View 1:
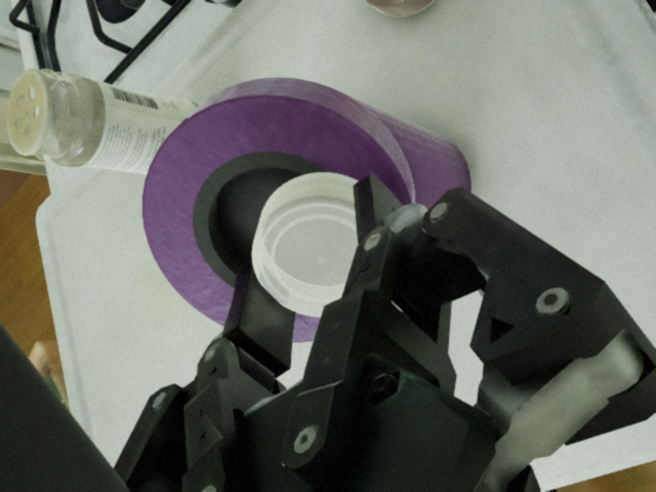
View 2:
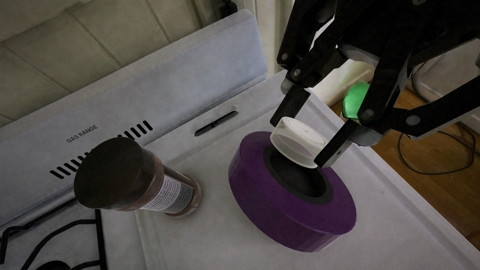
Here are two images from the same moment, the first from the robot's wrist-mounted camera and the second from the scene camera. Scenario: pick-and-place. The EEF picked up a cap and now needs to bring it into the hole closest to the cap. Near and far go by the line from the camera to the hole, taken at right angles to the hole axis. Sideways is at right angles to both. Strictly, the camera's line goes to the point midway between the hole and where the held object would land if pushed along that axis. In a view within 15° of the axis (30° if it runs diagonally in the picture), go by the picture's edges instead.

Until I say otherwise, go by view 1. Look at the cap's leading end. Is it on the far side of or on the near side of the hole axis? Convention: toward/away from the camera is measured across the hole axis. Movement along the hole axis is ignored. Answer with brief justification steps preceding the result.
View 1: leading end at [324, 233], hole at [275, 232]
View 2: leading end at [293, 149], hole at [297, 169]
Let g be the gap along the axis, d the offset away from view 1's camera, and s the offset to the right in view 1
s ≈ 15.8 mm
In view 1 it looks -5.9 mm out along the axis: 0.5 g + 0.86 d - 0.06 s = -5.9
In view 2 it looks 11.1 mm out along the axis: 0.88 g + 0.12 d + 0.47 s = 11.1
Solving: g = 5.4 mm, d = -8.9 mm
Final answer: near side
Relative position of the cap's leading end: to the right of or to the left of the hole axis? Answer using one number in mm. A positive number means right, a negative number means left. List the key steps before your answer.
Leading end at [324, 233], hole at [275, 232]
Gap along the axis ≈ 5.5 mm
Pushed straight in, it lands at [326, 225]
Its miss has a component of 46.2 px right
Scale that way ≈ 2.93 px/mm
Offset = 46.2 / 2.93 = 15.8 mm
Final answer: +15.8
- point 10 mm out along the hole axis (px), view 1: [270, 246]
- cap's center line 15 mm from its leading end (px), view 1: [322, 256]
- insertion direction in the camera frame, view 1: [0.12, -0.48, 0.87]
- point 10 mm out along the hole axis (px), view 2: [305, 160]
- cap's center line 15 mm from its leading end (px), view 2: [304, 134]
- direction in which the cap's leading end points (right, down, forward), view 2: [-0.43, 0.80, 0.43]
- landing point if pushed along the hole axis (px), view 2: [289, 154]
